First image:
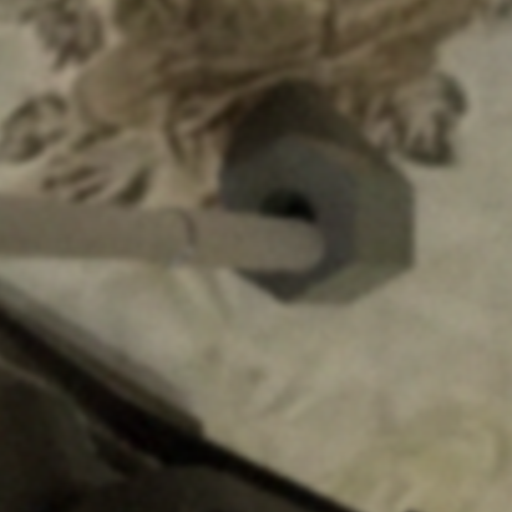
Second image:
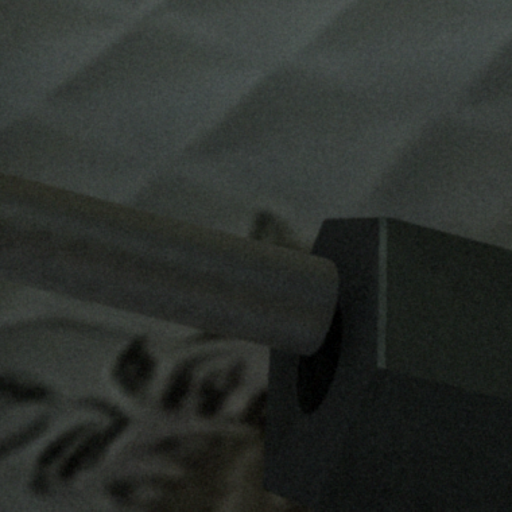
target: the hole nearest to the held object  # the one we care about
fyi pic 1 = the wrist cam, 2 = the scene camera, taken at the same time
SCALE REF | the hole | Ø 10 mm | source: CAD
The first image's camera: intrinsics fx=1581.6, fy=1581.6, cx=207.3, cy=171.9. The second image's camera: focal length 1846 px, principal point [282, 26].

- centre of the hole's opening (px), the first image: [285, 218]
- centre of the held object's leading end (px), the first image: [300, 245]
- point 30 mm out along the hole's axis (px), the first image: [210, 209]
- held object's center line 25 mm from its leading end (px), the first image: [240, 241]
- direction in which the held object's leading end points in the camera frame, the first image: [0.41, 0.07, 0.91]
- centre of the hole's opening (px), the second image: [319, 356]
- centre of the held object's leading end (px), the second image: [318, 307]
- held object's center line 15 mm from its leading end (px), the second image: [150, 264]
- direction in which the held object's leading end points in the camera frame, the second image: [0.92, 0.28, 0.28]
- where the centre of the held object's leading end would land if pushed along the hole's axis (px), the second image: [346, 315]
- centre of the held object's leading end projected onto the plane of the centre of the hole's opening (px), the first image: [306, 246]
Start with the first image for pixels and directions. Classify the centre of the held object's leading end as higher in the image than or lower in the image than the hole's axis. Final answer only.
lower
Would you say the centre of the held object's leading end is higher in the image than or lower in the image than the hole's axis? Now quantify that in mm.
4.1 mm lower
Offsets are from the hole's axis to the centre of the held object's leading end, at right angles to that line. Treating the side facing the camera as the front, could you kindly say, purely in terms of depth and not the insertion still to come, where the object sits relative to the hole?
In front of it
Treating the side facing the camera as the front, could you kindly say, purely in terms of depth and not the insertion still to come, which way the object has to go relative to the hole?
Toward the back
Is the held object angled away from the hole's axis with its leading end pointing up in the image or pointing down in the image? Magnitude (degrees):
0°
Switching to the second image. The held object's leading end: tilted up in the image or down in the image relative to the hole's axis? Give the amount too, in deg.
0°
